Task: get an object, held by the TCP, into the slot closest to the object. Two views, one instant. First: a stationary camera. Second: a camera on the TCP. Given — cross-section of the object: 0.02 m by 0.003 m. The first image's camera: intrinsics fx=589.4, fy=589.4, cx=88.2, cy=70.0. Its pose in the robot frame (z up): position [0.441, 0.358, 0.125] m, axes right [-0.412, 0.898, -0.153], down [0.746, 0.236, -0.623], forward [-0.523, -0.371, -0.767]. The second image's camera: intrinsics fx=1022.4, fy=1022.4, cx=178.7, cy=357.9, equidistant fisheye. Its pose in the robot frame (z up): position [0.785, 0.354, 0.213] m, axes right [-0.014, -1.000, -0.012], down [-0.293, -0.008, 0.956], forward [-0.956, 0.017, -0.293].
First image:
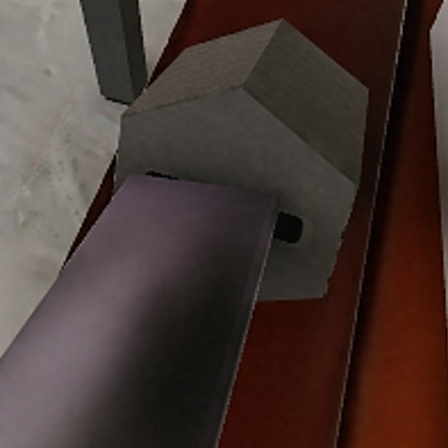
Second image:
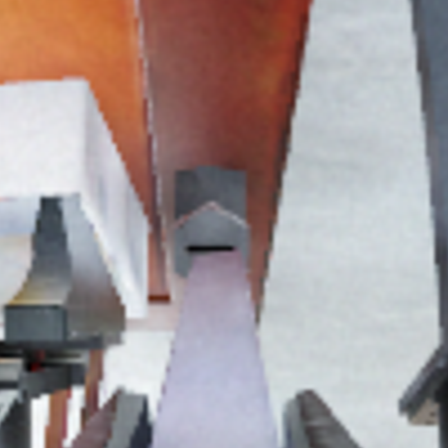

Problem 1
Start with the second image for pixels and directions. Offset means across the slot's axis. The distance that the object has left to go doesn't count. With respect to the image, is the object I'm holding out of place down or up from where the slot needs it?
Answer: down

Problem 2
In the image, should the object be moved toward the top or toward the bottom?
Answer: Top

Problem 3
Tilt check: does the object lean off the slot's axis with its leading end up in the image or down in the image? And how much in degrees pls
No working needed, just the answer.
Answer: 1.1 degrees down

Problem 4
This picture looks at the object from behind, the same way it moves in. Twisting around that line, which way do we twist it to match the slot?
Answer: Clockwise.

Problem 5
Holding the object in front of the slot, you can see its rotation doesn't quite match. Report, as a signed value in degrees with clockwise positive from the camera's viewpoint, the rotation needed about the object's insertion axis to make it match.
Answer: +10.6 degrees

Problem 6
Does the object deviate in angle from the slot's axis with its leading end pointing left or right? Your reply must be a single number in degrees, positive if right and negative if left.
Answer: 1.2
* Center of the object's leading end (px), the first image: (199, 192)
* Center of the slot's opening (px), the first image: (219, 205)
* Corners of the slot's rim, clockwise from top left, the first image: (145, 168), (305, 219), (298, 246), (142, 194)
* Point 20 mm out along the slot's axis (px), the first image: (171, 307)
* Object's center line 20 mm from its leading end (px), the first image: (149, 297)
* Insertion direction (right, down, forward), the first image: [0.43, -0.33, 0.84]
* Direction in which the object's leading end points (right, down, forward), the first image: [0.42, -0.36, 0.84]
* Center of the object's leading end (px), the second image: (217, 256)
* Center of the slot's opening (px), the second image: (210, 250)
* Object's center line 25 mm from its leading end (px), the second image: (217, 263)
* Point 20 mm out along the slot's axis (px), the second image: (211, 257)
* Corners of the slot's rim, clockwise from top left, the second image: (184, 245), (237, 245), (237, 256), (184, 256)
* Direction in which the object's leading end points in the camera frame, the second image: [0.04, -0.21, 0.98]
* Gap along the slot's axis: 1.4 mm
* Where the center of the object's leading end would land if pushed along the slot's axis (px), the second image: (217, 255)
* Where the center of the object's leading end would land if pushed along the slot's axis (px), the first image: (202, 187)
